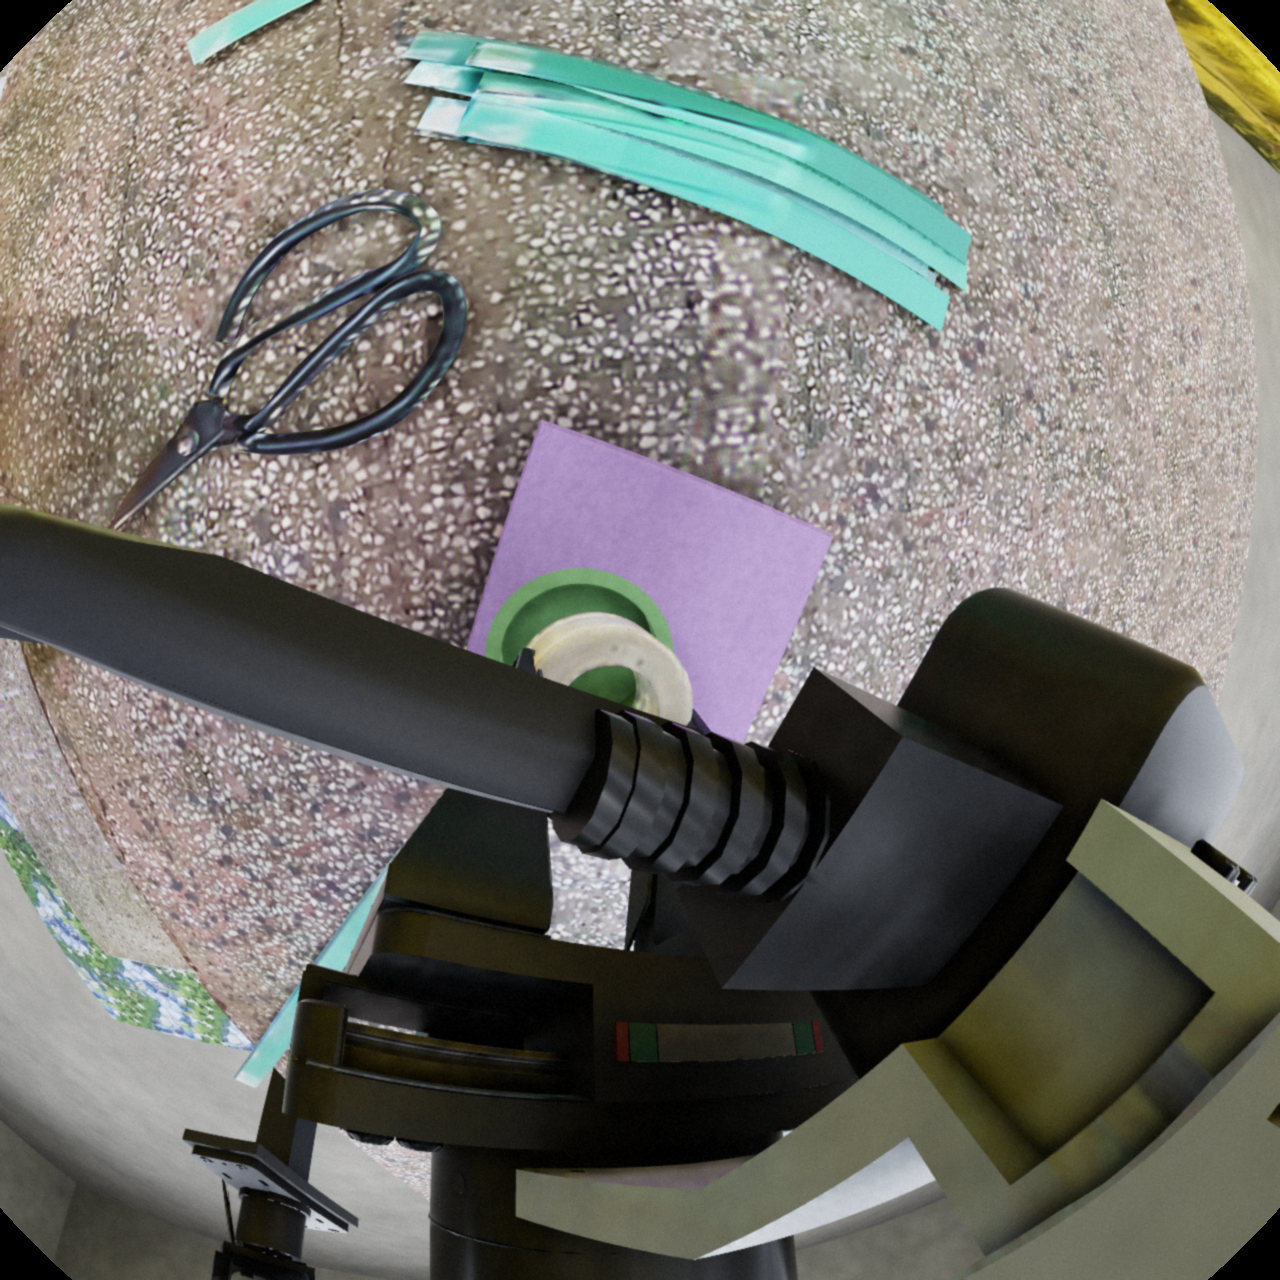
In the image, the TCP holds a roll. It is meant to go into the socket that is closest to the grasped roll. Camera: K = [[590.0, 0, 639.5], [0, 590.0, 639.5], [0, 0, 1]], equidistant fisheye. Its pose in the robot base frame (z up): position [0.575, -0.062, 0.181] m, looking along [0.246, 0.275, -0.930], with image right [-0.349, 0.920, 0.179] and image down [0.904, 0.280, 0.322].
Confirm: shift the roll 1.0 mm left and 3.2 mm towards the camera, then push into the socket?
No. Swing the roll's rear end 8.0 degrees left and 2.3 degrees away from the camera, pivoting on its leading end. Then make that move, and push it straight in.
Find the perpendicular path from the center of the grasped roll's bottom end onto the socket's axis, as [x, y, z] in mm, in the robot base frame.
[-2.2, -2.5, 0.0]
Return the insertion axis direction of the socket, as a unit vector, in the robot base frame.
[0.00, 0.00, -1.00]
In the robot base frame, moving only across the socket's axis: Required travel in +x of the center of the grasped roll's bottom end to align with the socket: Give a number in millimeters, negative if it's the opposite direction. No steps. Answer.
-2.2
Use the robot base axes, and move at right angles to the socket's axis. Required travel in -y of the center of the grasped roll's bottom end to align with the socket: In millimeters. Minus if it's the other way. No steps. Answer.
2.5
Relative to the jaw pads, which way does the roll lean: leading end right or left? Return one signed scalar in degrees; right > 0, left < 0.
-0.5
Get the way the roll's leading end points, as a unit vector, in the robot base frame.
[0.11, -0.10, -0.99]
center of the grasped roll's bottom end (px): (591, 690)
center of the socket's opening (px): (580, 661)
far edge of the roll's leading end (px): (609, 759)
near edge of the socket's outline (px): (561, 584)
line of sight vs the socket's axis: 21.5 degrees
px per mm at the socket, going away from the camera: 3.4
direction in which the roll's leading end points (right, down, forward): [-0.30, -0.25, 0.92]
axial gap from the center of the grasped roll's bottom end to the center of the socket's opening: 13.8 mm
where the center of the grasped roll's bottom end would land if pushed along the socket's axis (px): (586, 670)
